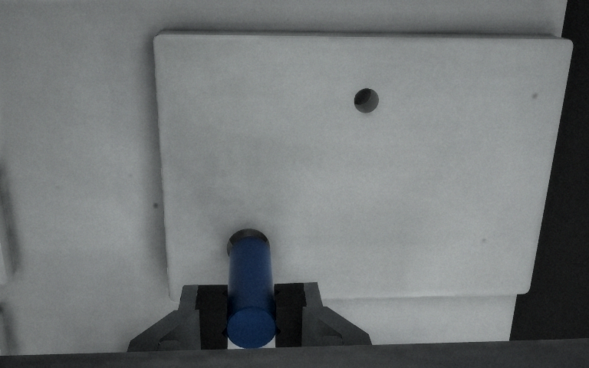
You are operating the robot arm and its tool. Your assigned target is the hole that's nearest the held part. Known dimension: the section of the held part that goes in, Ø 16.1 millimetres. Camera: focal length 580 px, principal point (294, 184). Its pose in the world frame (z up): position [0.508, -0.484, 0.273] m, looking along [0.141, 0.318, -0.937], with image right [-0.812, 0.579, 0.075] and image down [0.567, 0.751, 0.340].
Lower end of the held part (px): (250, 254)
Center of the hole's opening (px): (248, 248)
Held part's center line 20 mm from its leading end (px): (250, 279)
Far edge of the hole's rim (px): (248, 267)
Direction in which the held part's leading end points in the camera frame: [-0.07, -0.35, 0.93]
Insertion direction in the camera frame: [-0.07, -0.34, 0.94]
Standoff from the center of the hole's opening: 1 mm
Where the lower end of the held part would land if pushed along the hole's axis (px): (250, 252)
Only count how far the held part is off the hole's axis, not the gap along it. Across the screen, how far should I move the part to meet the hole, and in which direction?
1 mm to the left
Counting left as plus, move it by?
1 mm
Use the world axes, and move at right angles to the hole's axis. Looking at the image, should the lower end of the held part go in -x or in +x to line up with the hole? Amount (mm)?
1 mm -x
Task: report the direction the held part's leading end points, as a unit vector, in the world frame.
[0.00, -0.01, -1.00]
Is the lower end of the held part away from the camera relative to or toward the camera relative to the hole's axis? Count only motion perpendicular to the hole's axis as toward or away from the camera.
Away
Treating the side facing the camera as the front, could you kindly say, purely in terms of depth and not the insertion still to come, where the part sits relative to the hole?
Behind it
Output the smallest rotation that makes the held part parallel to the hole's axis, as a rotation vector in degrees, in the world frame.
[0, 0, 0]
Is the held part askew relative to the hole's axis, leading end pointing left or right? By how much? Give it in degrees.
0.0°
